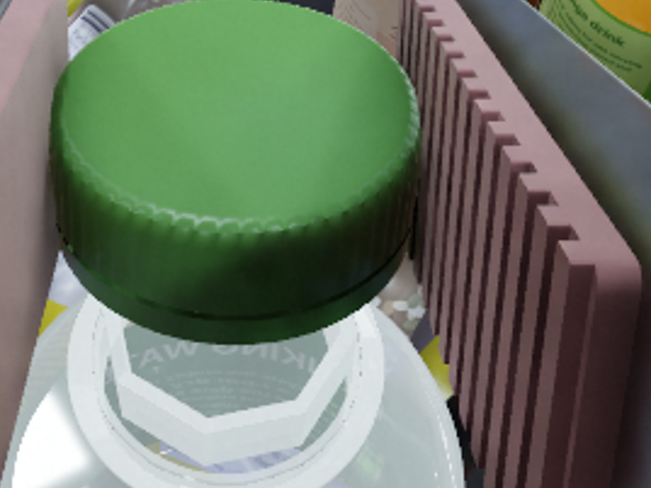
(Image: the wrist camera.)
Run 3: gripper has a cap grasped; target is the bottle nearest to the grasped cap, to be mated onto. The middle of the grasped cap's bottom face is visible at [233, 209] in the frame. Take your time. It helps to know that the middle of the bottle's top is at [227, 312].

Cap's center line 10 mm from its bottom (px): [235, 115]
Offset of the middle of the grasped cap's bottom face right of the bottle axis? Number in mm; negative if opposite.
+0.2
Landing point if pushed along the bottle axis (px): [230, 294]
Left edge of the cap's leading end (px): [56, 205]
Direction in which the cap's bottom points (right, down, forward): [-0.02, 0.70, 0.72]
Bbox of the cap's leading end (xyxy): [55, 98, 411, 345]
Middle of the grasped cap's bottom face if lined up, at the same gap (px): [230, 229]
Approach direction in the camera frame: [-0.03, 0.49, 0.87]
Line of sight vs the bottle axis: 27.0°
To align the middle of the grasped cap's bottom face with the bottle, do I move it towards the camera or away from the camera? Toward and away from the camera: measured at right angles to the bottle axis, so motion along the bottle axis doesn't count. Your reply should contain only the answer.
Towards
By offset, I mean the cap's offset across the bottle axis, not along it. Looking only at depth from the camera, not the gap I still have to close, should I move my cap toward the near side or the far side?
Toward the near side.
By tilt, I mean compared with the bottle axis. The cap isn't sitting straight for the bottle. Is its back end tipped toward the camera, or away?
Away
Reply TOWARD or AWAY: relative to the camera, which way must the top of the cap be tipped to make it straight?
TOWARD
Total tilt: 14.6°
